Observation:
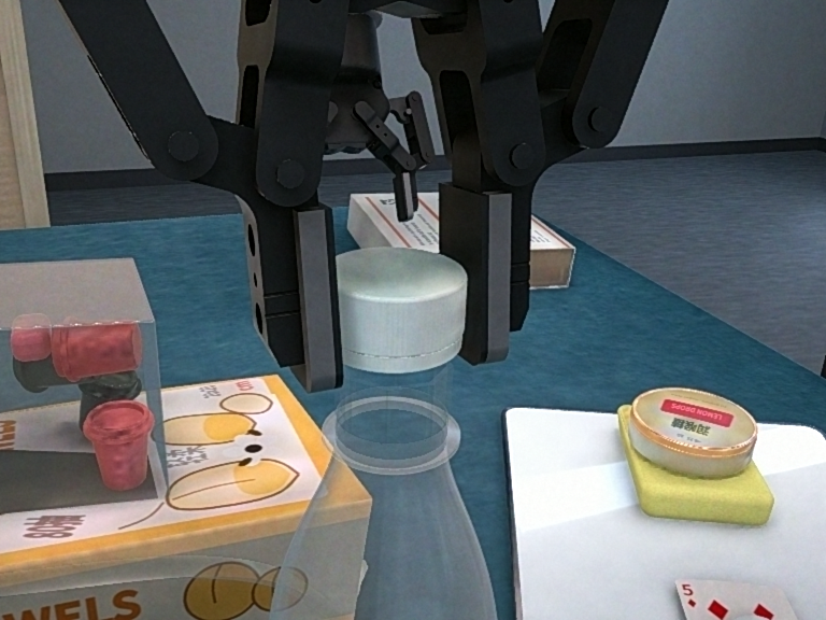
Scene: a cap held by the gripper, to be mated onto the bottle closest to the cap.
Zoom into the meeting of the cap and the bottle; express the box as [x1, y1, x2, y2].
[310, 220, 510, 420]
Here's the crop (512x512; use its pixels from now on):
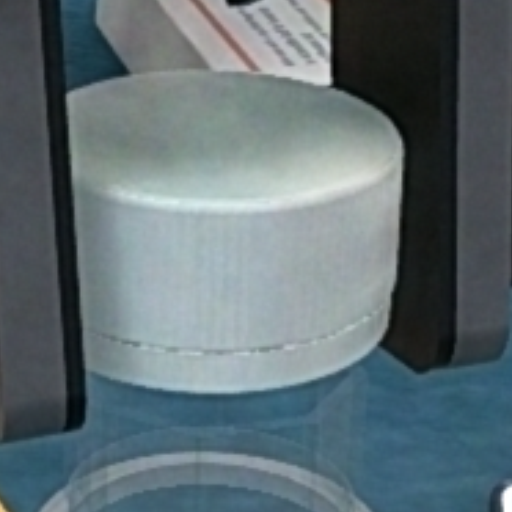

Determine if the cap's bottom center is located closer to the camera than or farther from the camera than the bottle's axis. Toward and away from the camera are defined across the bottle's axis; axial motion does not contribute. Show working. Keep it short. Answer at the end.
Bottom at [209, 310], bottle at [215, 364]
Gap along the axis ≈ 3.7 mm
Pushed straight on, it lands at [208, 349]
Its miss has a component of 15.0 px farther from the camera
Scale that way ≈ 5.23 px/mm
Offset = 15.0 / 5.23 = 2.9 mm
So: farther

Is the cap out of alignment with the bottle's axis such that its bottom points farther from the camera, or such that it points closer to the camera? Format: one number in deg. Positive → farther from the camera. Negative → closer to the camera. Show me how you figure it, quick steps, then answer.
Bottom at [209, 310]
10 mm back along its center line: [211, 202]
If it were straight, that would be at [213, 202]
The difference has a component of 0.4 px closer to the camera
At about 4.55 px/mm, that's 0.4 / 4.55 = 0.1 mm
Its top leans asin(0.1 / 10) = 1° that way, so its bottom points farther from the camera
So: 1

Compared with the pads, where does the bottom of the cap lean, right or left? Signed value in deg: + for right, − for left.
-1
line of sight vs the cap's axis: 64°
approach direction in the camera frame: [-0.04, 0.92, 0.39]
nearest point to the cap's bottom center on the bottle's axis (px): [216, 325]
